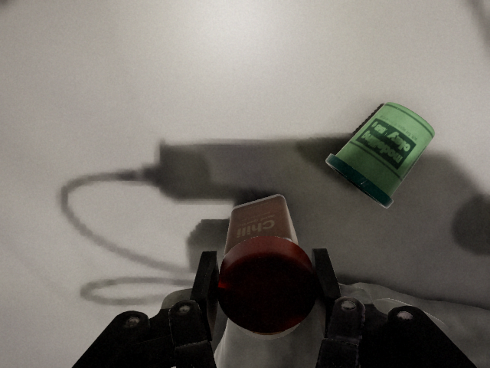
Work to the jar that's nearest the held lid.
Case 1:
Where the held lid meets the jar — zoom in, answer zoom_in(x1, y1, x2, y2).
zoom_in(120, 78, 410, 368)
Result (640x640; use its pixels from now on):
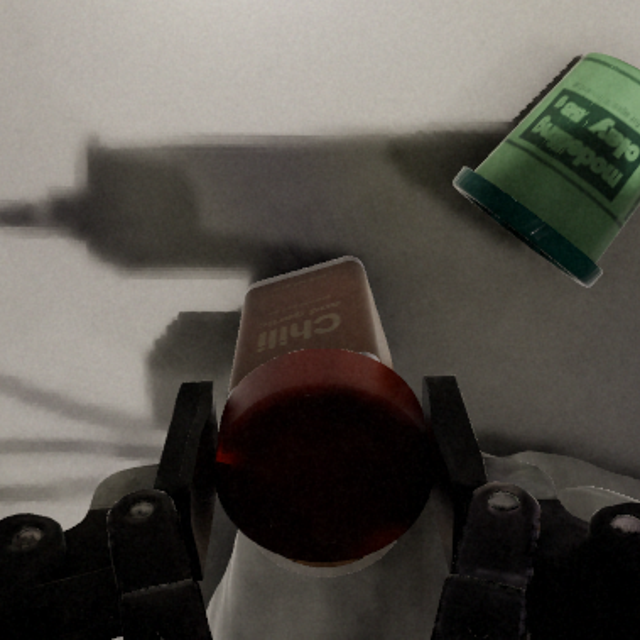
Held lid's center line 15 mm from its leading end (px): (323, 481)
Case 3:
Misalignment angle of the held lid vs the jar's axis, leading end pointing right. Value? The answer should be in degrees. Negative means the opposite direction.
0
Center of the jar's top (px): (324, 510)
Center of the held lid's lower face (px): (322, 435)
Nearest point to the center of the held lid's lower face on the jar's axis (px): (325, 532)
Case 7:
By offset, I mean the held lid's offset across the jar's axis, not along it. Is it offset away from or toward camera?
Toward
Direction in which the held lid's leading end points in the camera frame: [0.04, -0.39, 0.92]
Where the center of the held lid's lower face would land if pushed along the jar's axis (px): (321, 417)
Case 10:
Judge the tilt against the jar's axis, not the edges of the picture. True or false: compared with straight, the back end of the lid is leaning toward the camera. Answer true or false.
false
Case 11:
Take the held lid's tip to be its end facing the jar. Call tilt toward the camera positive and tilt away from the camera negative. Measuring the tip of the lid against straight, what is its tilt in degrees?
+4°
